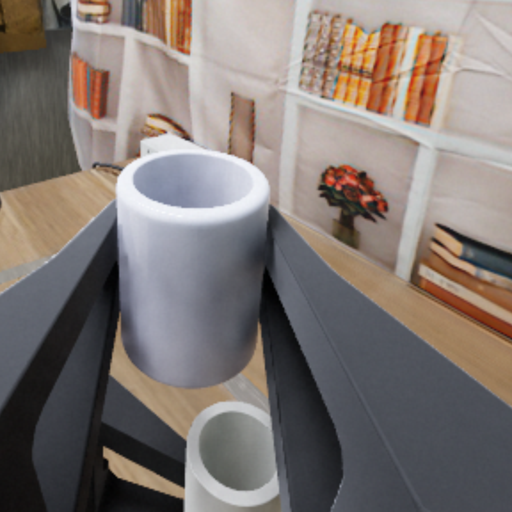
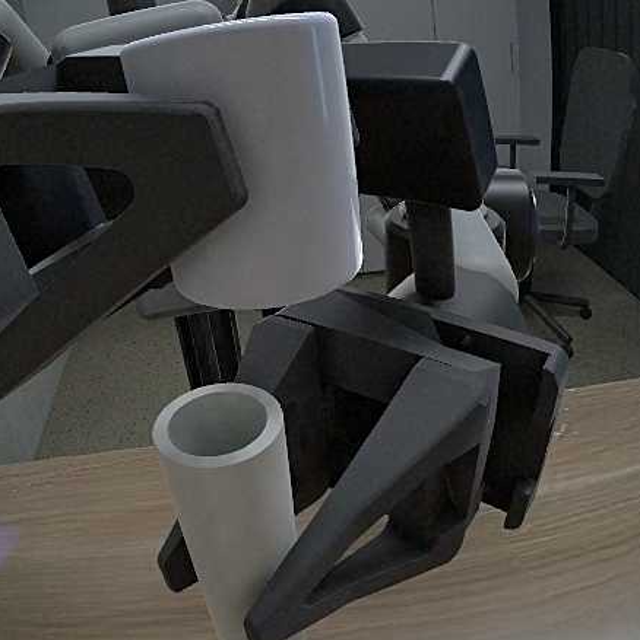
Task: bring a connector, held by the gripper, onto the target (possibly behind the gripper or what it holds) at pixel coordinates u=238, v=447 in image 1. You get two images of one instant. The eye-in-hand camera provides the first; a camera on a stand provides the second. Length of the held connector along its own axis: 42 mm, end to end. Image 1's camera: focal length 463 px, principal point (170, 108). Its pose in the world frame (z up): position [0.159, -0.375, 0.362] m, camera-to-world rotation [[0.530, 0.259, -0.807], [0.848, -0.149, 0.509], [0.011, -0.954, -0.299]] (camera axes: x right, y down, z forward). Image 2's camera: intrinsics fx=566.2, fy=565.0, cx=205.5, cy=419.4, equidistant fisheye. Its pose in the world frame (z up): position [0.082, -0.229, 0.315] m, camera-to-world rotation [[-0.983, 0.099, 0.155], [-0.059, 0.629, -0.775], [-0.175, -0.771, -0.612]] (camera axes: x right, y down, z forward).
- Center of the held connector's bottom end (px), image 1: (188, 331)
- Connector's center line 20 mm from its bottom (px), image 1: (190, 263)
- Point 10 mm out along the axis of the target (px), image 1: (240, 417)
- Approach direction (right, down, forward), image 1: [-0.01, 0.95, 0.30]
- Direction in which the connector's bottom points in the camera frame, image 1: [-0.01, 0.95, 0.31]
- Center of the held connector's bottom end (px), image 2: (268, 267)
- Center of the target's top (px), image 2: (216, 421)
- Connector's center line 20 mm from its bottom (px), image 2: (250, 157)
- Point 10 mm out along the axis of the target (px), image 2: (207, 379)
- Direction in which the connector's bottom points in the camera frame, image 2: [0.19, 0.78, 0.60]
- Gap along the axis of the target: 28.0 mm
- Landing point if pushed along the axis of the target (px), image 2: (284, 394)
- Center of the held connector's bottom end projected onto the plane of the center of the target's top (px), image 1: (186, 417)

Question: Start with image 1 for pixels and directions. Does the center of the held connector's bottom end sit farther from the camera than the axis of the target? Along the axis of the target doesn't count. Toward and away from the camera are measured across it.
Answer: Yes

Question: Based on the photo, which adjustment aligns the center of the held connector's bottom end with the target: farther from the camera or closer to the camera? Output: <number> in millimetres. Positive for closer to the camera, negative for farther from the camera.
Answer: +6.2

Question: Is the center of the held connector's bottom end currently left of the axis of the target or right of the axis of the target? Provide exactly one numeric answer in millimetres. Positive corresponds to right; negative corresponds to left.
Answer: -13.7

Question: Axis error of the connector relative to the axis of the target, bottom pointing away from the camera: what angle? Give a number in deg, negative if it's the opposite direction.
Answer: +0.8
